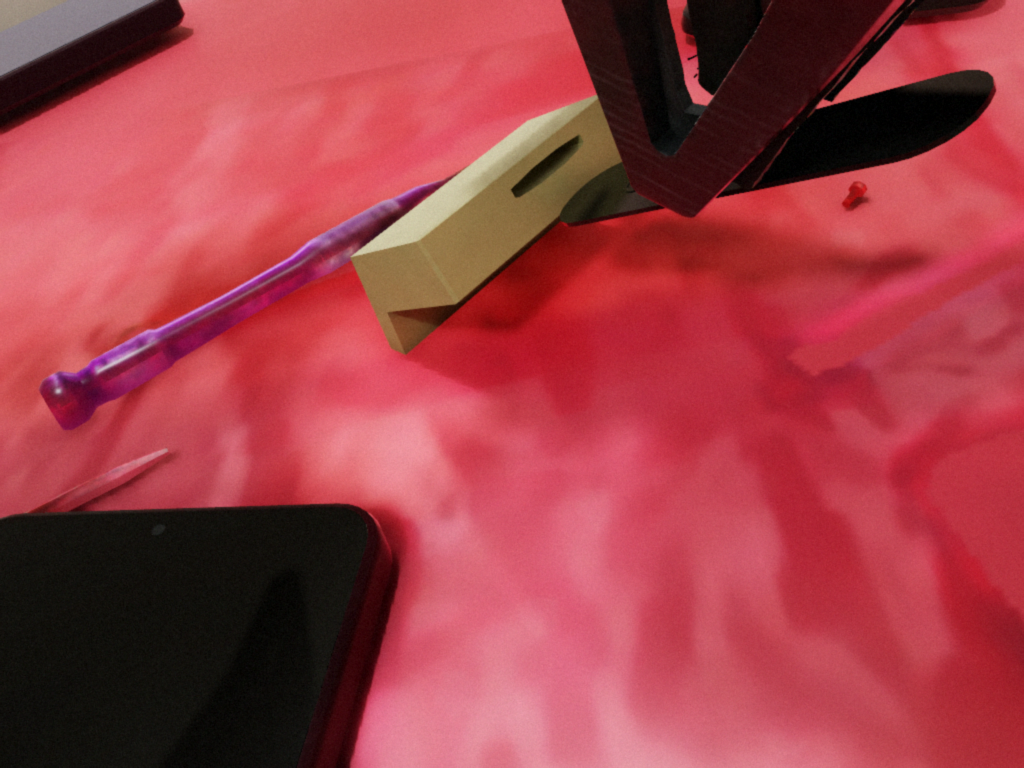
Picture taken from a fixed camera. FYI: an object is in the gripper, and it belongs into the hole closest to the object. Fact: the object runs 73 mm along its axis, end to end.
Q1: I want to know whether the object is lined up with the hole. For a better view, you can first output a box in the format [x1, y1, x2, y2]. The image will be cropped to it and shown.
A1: [370, 0, 860, 490]
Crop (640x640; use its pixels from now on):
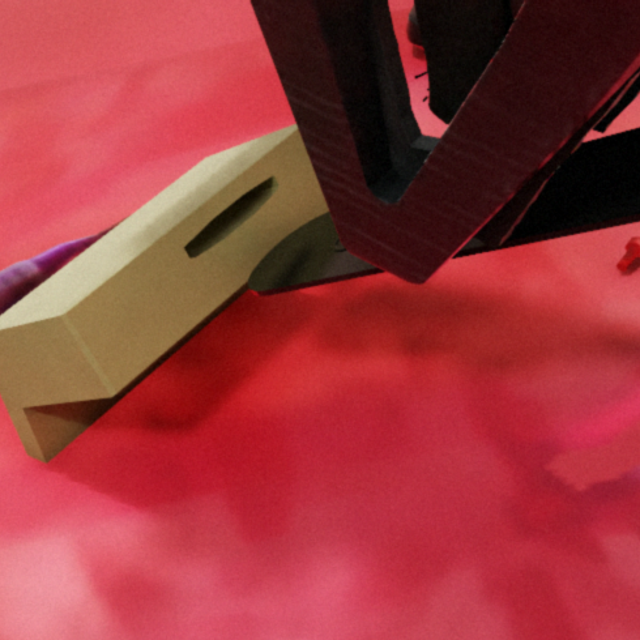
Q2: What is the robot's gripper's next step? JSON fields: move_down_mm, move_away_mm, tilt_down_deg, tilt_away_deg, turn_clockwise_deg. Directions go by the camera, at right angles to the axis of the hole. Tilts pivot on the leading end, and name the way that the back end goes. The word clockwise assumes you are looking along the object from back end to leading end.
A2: {"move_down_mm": -6.7, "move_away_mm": -1.6, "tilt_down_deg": 0, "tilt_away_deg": -1, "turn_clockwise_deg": 0}
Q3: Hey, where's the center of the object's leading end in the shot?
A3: [265, 260]
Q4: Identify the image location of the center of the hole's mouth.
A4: [233, 216]
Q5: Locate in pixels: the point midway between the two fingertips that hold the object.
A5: [450, 197]
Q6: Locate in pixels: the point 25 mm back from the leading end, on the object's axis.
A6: [401, 228]
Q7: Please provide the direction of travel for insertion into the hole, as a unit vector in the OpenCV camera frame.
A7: [-0.57, -0.01, 0.82]
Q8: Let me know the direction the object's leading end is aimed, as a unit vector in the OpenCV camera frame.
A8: [-0.59, -0.01, 0.81]
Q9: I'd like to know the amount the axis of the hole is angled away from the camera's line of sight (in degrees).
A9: 39
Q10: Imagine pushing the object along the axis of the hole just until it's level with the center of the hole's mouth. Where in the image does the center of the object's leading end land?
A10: [254, 263]
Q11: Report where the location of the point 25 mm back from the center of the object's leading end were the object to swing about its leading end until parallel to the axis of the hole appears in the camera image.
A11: [398, 228]
